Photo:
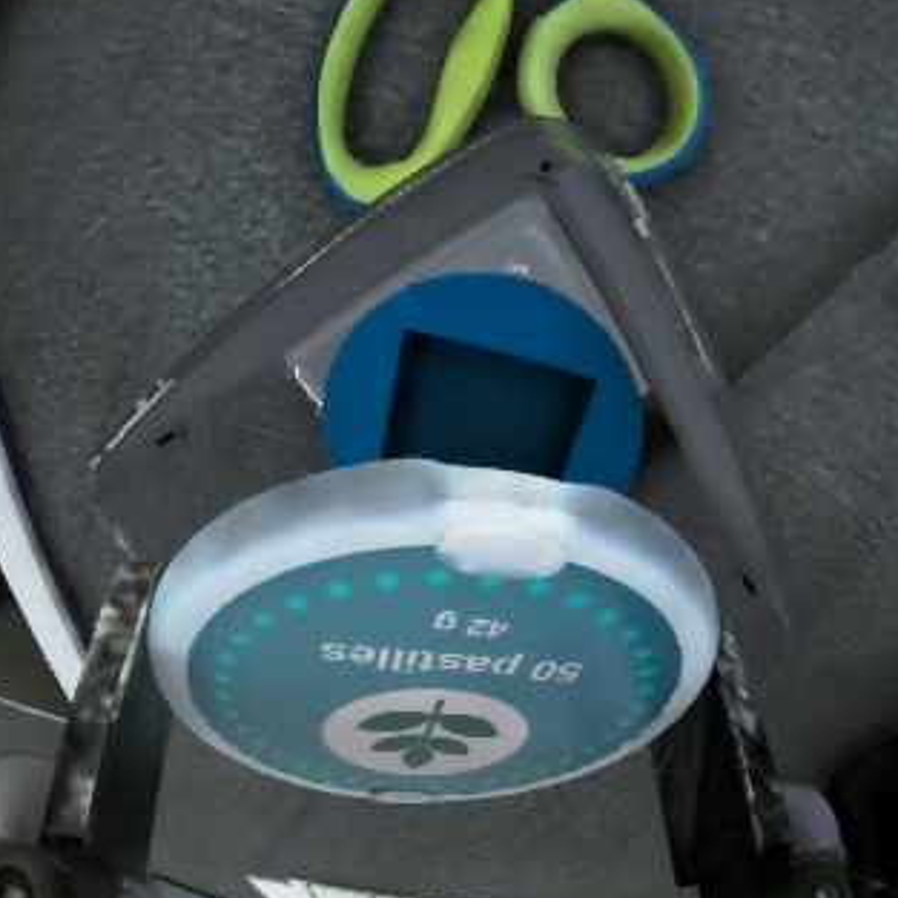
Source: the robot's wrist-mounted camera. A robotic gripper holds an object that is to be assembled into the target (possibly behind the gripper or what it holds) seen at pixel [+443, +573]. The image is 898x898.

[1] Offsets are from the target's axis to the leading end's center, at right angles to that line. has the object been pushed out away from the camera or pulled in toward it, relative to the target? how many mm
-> pushed out away from the camera, 4.7 mm

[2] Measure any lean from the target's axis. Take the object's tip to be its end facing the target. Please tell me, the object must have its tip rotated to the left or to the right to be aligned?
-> To the right.

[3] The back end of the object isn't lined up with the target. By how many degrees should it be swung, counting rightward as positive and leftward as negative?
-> -12.2°

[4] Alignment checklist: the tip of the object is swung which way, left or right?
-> left

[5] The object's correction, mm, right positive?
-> -2.4 mm

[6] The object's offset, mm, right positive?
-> 2.4 mm

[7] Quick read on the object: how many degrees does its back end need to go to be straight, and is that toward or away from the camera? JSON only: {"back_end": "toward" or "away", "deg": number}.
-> {"back_end": "toward", "deg": 10.2}
